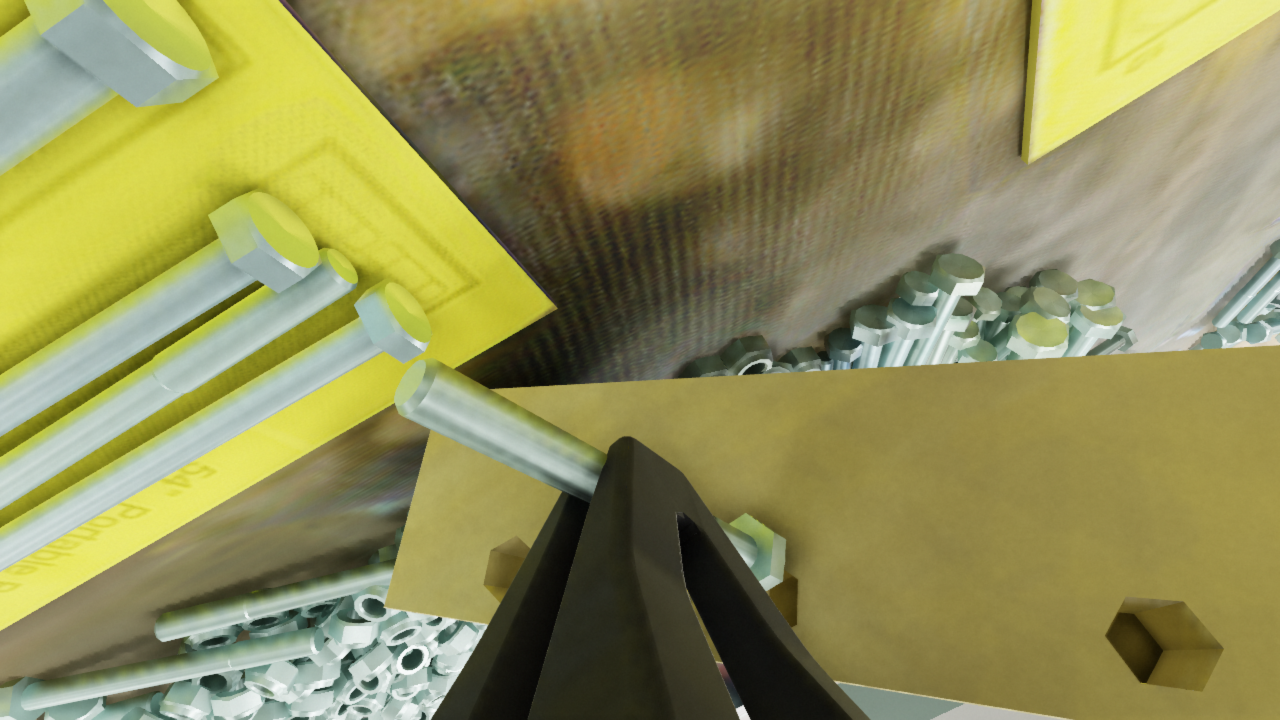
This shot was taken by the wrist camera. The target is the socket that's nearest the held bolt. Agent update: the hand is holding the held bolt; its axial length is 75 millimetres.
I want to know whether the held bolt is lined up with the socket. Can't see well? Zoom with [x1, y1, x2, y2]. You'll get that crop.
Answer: [510, 370, 860, 720]
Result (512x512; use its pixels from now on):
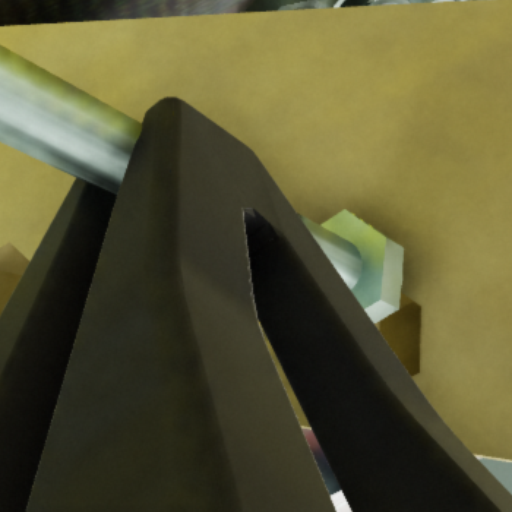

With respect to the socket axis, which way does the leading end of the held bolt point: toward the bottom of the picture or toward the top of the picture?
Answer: down

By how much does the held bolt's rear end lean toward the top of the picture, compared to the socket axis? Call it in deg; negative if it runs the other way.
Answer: 3
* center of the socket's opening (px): (367, 333)
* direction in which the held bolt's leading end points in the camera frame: [0.65, 0.47, 0.60]
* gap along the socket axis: 3 mm
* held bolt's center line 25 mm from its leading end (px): (242, 218)

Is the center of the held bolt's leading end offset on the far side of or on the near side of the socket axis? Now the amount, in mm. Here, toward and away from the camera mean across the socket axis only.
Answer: far side, 2 mm

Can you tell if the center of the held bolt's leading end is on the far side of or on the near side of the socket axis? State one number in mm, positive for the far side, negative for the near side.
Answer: 2
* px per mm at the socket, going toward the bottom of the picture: 8.1
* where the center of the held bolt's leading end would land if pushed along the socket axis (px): (366, 281)
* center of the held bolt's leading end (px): (360, 278)

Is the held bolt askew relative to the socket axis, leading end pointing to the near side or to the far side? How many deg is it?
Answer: near side, 18 degrees

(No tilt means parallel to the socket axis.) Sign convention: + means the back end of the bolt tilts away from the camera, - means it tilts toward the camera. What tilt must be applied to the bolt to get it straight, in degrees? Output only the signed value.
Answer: -18
